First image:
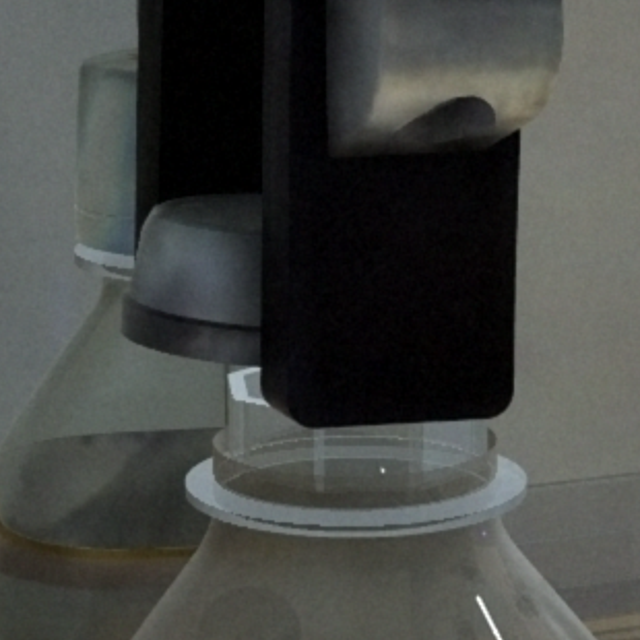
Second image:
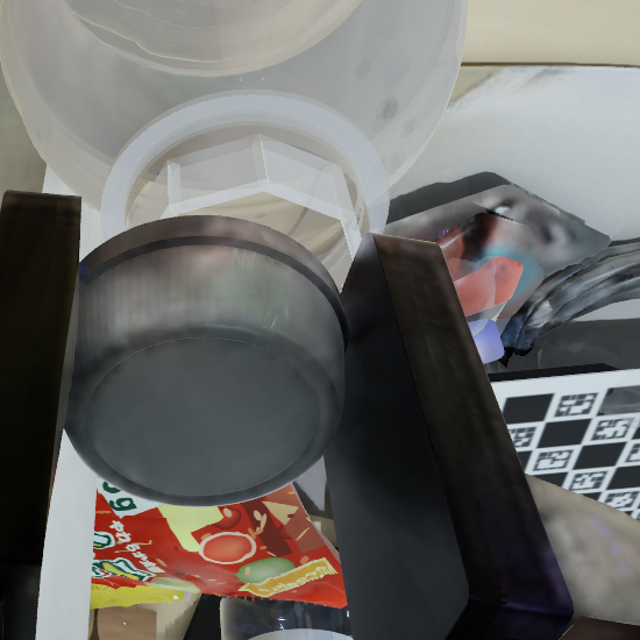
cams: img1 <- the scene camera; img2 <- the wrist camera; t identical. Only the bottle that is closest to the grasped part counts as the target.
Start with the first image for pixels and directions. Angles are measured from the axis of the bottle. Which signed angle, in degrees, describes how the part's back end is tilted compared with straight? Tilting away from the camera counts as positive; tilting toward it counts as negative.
+2°

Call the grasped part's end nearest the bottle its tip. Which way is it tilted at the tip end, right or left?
left

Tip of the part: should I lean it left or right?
Right.

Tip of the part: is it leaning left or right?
Left.

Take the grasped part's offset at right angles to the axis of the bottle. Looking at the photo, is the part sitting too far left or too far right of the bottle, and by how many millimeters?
Too far left, 7 mm

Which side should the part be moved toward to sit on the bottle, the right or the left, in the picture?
right

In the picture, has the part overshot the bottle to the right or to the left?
It has overshot to the left.

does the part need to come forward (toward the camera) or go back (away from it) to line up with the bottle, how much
forward, 2 mm

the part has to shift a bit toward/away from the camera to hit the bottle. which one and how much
toward, 2 mm

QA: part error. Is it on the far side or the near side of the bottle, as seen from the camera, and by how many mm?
Far side, 2 mm
